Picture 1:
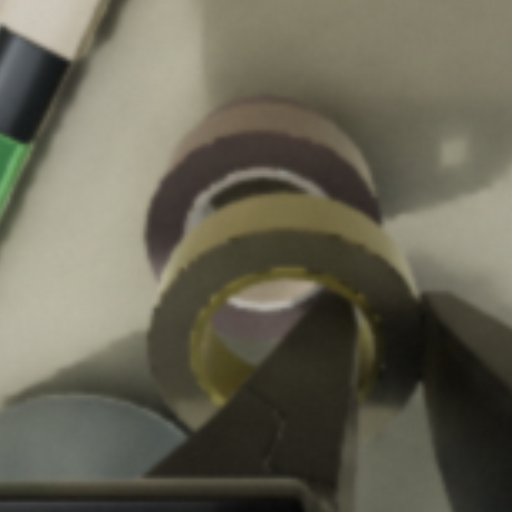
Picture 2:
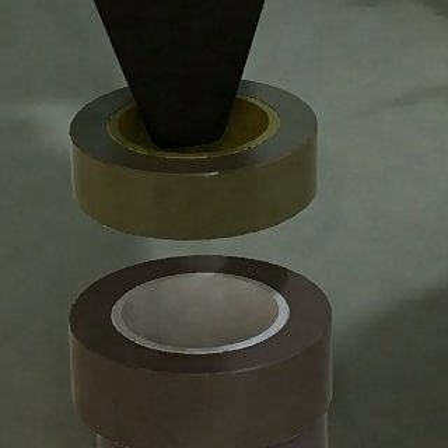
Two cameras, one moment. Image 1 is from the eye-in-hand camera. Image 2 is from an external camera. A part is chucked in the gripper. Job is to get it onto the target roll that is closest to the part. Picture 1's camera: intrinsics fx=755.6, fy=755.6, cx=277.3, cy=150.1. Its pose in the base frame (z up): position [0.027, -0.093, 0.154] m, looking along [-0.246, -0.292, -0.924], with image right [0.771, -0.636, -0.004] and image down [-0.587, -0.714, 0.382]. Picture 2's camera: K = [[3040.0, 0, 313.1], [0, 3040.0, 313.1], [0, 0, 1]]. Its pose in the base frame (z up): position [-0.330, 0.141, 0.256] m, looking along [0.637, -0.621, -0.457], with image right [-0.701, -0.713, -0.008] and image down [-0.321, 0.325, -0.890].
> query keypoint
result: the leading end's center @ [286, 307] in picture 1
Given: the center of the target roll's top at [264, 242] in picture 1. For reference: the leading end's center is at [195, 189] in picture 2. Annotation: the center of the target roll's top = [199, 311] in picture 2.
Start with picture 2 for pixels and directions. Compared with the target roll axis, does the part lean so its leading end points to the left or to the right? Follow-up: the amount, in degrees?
0 deg
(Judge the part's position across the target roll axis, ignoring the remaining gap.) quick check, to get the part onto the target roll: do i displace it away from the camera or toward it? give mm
toward the camera, 3.8 mm
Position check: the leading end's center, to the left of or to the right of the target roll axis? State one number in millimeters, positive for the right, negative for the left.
-0.1
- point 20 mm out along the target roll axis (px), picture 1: [261, 309]
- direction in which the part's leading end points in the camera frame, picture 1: [0.00, -0.37, 0.93]
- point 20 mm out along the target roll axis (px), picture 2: [196, 194]
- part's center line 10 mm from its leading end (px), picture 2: [193, 129]
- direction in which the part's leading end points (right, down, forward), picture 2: [0.02, 0.89, 0.45]
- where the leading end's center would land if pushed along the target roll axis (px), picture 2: [198, 300]
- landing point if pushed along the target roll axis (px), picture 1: [285, 242]
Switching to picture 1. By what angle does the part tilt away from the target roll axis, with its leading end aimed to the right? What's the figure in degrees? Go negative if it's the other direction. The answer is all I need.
0
